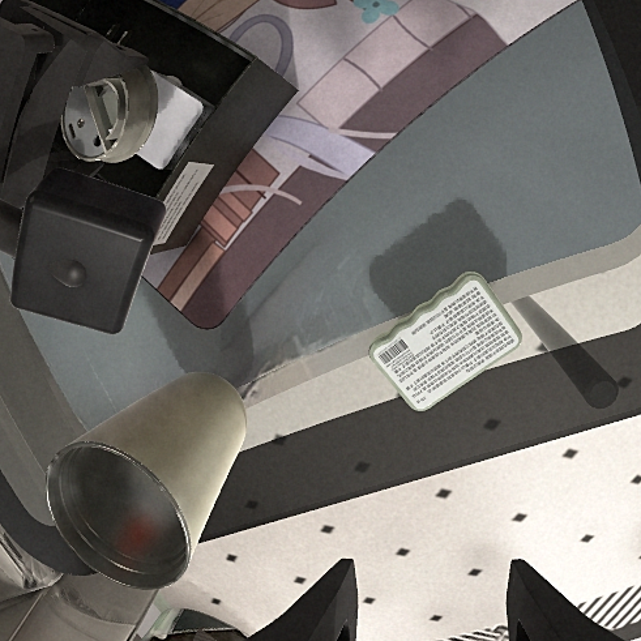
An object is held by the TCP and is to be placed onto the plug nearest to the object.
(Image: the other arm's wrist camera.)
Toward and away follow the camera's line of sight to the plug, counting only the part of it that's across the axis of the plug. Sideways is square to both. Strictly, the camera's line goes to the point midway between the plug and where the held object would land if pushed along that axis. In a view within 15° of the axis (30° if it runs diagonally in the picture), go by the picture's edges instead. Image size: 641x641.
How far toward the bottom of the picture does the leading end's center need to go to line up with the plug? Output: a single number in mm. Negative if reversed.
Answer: +0.7
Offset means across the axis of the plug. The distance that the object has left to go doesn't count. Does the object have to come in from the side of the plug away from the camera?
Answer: Yes
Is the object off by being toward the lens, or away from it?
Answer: Away from the lens, 2.1 mm.
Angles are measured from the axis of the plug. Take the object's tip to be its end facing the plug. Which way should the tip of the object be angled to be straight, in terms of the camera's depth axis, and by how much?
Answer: Away from the camera, 5°
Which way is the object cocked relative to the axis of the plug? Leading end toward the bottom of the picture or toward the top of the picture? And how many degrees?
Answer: Up, 12°
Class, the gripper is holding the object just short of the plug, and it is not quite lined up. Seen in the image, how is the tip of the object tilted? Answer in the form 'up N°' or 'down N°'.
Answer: up 12°
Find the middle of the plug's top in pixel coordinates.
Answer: [152, 117]
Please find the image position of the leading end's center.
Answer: [117, 109]
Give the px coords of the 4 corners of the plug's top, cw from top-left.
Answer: [144, 65], [207, 105], [162, 173], [103, 131]
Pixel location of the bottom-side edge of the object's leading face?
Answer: [108, 161]
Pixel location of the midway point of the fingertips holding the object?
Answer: [116, 108]
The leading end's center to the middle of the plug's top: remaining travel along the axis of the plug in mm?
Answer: 32.7 mm
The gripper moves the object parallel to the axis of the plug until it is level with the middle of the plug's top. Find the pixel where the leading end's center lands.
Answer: [149, 116]
